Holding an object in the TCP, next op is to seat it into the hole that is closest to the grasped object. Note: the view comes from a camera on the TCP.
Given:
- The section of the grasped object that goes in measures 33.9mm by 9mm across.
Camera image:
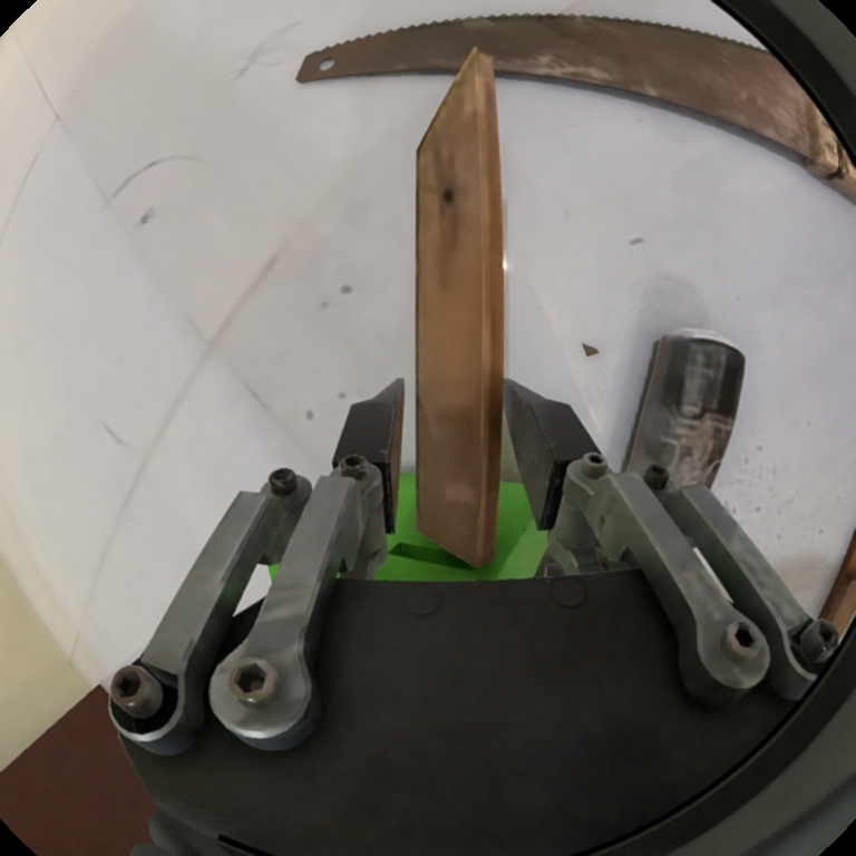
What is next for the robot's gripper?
Tilt the object's rear end 4° left, pivoting on its leading end. Twist it 26° counterclockwise, as seen from its rear end. Move the object 7.2 mm left. Then push it straight in.

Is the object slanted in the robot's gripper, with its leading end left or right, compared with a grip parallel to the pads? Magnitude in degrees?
0°

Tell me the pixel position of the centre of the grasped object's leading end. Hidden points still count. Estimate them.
(453, 546)

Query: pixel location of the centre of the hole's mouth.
(433, 556)

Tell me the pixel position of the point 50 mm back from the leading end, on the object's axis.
(456, 408)

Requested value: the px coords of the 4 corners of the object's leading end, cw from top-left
(415, 533), (434, 527), (495, 560), (476, 568)

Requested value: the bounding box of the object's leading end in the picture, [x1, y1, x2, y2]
[415, 527, 495, 568]

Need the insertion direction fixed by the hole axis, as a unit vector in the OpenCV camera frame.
[0.06, 0.98, 0.20]

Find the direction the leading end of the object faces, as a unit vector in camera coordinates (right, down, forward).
[0.00, 0.98, 0.18]

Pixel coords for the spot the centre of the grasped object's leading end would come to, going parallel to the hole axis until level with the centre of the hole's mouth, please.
(453, 555)
